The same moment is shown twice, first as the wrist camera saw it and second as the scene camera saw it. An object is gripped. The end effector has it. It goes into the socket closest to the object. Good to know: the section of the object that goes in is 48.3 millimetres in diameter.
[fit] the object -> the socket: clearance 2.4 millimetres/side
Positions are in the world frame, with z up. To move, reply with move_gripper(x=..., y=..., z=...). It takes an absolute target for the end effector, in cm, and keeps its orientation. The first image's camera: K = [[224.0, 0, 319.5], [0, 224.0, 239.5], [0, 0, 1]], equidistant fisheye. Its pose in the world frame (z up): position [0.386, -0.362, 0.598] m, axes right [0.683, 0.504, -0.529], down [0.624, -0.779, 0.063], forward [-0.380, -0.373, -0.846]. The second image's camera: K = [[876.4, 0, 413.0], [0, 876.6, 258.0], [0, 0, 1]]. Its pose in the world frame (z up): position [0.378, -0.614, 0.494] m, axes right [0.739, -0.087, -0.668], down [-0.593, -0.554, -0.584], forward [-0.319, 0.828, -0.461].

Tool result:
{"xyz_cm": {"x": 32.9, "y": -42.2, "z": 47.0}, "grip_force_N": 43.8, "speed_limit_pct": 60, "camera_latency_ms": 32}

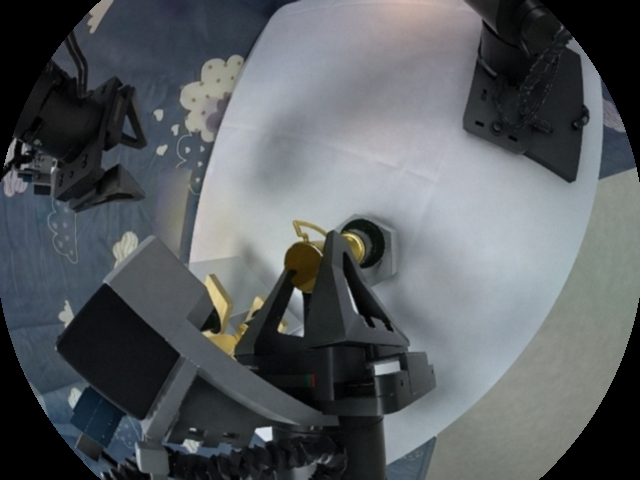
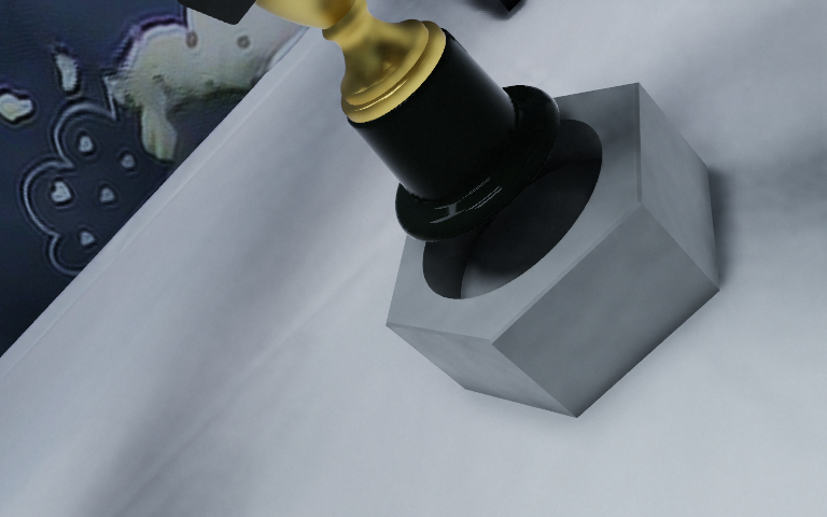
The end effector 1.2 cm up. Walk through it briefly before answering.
Now at {"x": 32.9, "y": -42.2, "z": 47.0}
Move by {"x": 0.0, "y": 0.0, "z": 1.2}
x: 32.9 + 0.0 = 32.9
y: -42.2 + 0.0 = -42.2
z: 47.0 + 1.2 = 48.2
=> move_gripper(x=32.9, y=-42.2, z=48.2)
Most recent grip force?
43.8 N
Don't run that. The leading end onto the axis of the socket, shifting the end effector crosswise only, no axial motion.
move_gripper(x=33.0, y=-43.6, z=47.0)
